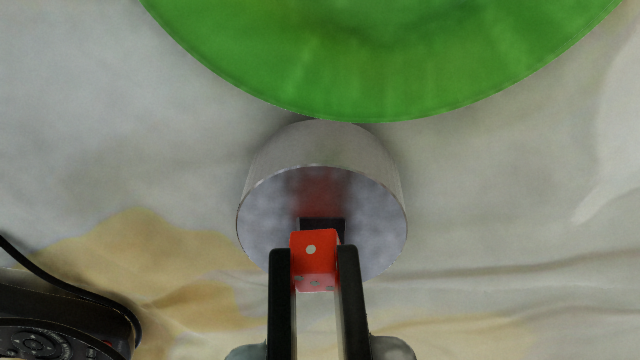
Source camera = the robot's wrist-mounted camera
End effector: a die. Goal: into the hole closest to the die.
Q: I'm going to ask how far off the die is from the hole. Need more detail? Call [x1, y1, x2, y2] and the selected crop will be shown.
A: [250, 160, 380, 290]
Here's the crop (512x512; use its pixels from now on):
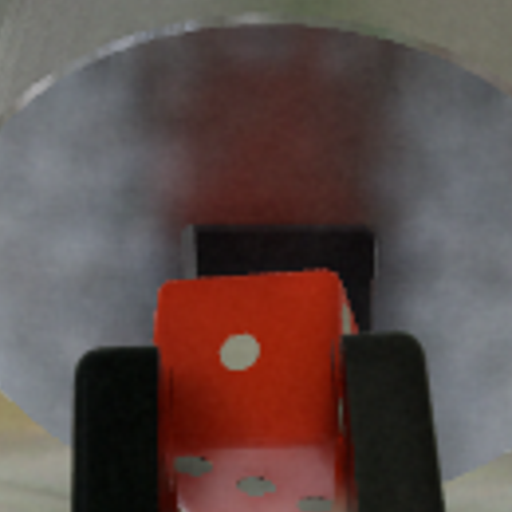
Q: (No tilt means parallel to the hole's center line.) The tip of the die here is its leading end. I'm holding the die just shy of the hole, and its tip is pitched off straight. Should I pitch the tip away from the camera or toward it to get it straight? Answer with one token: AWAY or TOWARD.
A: AWAY
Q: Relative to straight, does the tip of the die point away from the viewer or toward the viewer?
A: toward
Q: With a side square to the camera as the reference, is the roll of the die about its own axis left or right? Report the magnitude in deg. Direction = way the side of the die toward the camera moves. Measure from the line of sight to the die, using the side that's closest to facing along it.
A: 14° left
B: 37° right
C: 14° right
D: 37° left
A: A
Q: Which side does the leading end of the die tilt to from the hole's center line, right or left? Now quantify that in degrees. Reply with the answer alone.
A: 0°
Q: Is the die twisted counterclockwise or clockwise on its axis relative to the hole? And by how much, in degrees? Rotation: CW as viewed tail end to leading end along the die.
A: Counterclockwise, 10°
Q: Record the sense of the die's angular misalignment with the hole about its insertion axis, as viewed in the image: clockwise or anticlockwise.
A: anticlockwise
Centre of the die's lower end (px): (266, 315)
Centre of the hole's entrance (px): (279, 295)
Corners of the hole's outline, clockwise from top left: (179, 222), (377, 225), (374, 363), (189, 360)
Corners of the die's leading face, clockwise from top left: (155, 274), (338, 261), (371, 354), (201, 364)
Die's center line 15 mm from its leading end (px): (255, 480)
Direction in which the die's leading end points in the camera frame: [0.05, -0.78, 0.62]
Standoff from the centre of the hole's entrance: 2.3 mm
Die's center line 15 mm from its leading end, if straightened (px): (257, 453)
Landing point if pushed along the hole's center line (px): (267, 296)
